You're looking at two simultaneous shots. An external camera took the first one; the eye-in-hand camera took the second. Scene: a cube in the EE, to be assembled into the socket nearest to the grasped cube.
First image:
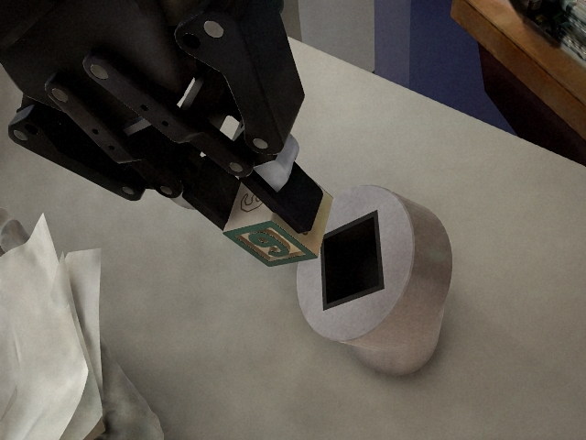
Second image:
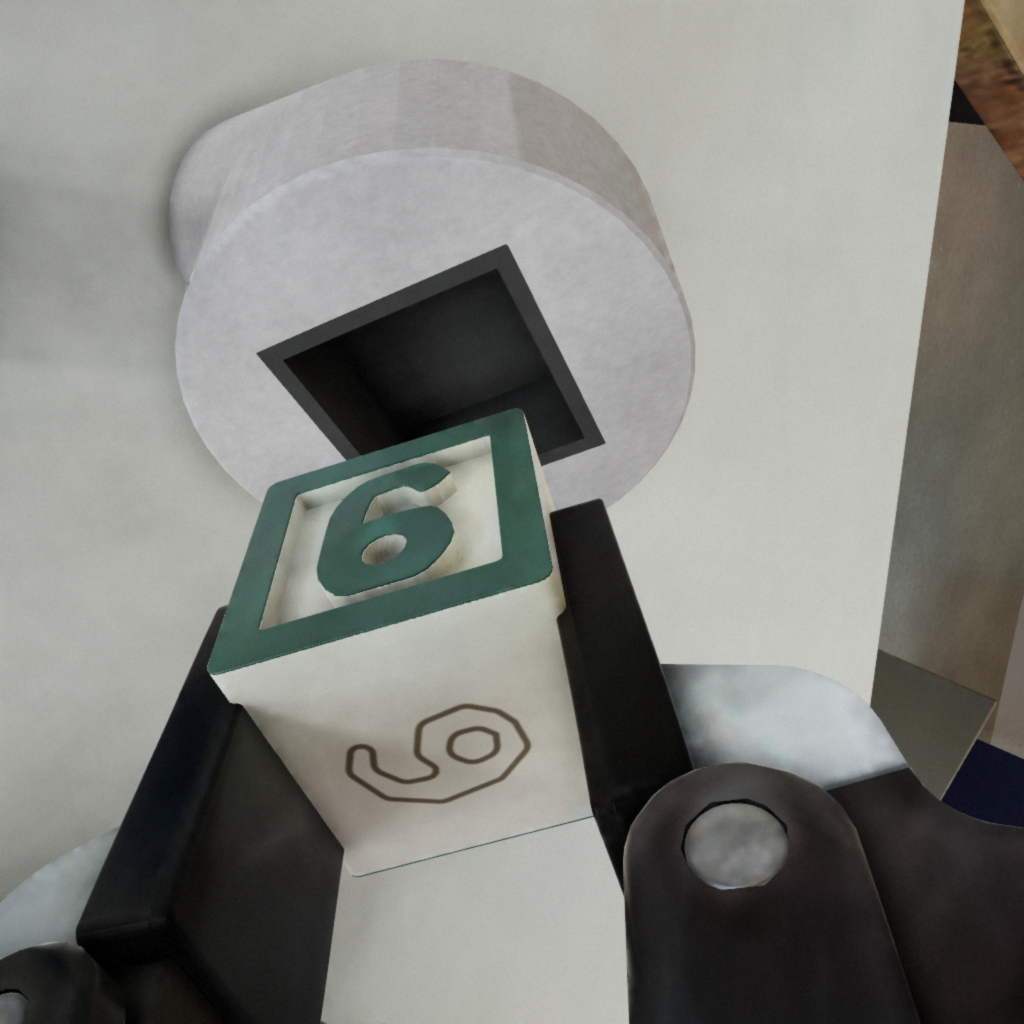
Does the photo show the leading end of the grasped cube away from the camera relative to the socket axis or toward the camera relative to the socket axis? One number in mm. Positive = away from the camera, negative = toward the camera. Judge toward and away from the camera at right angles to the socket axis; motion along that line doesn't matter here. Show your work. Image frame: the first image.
The first image: leading end at (301, 233), socket at (349, 260)
The second image: leading end at (438, 550), socket at (442, 401)
Let g be the gap along the axis, d the offset away from the first image's camera, and s the offset downward in the first image
s ≈ -4.4 mm
In the first image it looks 24.1 mm out along the axis: 0.73 g + 0.69 d + 0.01 s = 24.1
In the second image it looks -0.6 mm across the axis (right is positive): -1.0 d - 0.09 s = -0.6
Solving: g = 32.1 mm, d = 1.0 mm
Answer: 1.0

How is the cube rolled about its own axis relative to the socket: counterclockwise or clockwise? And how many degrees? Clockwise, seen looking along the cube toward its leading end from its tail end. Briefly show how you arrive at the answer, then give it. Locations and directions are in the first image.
Across its leading end, its midline runs from (293, 262) to (309, 204)
Matched to the socket, that would run from (296, 261) to (305, 206)
So it's rolled about 8° clockwise
Answer: clockwise, 8 deg

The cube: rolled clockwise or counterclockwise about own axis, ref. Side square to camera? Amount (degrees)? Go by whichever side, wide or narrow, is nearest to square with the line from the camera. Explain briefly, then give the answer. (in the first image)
Across its leading end, its midline runs from (293, 262) to (309, 204)
Square to the camera, that would run from (280, 259) to (322, 206)
So it's rolled about 36° counterclockwise
Answer: counterclockwise, 36 deg

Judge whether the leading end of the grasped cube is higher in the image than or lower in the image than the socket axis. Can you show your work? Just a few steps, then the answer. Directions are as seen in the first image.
Leading end at (301, 233), socket at (349, 260)
Gap along the axis ≈ 32.3 mm
Pushed straight in, it lands at (351, 251)
Its miss has a component of 9.4 px up in the image
Scale that way ≈ 2.13 px/mm
Offset = 9.4 / 2.13 = 4.4 mm
Answer: higher
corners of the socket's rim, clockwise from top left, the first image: (323, 239), (373, 216), (379, 284), (326, 304)
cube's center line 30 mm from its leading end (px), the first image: (255, 196)
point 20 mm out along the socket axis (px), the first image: (319, 250)
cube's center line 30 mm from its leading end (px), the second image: (439, 747)
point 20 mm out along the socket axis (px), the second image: (442, 499)
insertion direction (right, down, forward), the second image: [-0.06, -0.74, 0.67]
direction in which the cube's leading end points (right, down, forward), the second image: [-0.08, -0.55, 0.83]
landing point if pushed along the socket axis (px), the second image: (438, 377)
